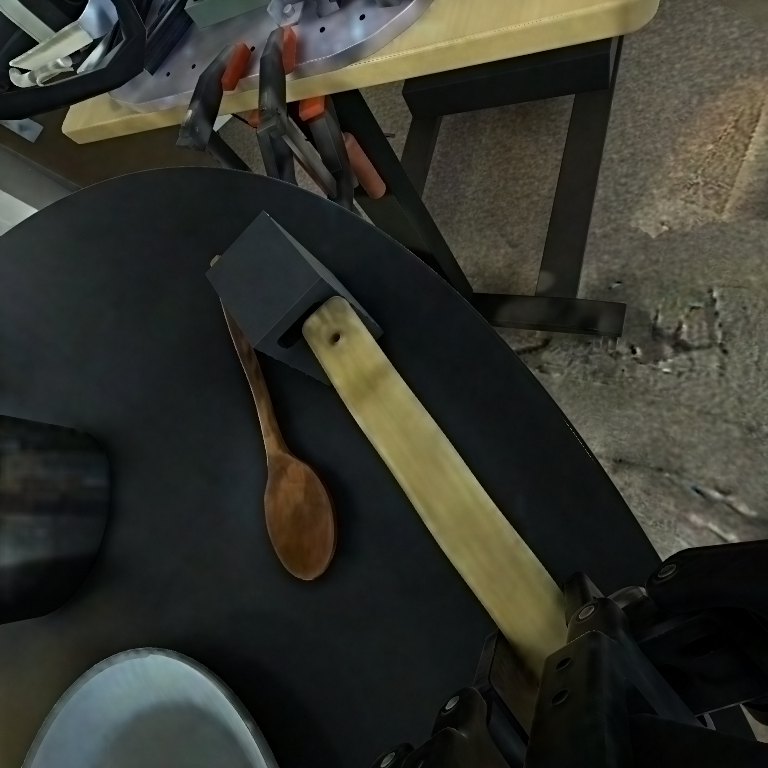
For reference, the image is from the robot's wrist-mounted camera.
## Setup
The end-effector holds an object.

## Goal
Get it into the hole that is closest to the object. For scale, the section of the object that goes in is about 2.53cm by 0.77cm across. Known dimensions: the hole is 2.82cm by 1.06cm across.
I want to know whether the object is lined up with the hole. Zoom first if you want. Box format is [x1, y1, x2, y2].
[250, 210, 510, 470]
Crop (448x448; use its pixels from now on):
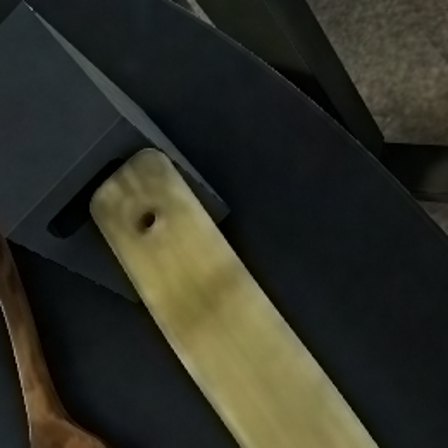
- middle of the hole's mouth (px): [90, 199]
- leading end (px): [121, 173]
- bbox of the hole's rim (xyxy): [47, 158, 132, 238]
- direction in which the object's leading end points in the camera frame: [-0.51, -0.72, 0.48]
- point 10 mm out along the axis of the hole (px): [108, 223]
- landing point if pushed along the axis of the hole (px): [116, 167]
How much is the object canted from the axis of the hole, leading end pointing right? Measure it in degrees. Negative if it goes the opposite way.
3
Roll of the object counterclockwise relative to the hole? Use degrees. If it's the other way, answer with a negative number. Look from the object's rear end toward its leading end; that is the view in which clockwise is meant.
-1
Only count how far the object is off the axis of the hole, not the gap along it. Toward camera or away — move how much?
3.5 mm away from the camera.
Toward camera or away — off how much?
3.5 mm toward the camera.
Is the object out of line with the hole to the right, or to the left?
right
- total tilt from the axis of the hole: 3 deg
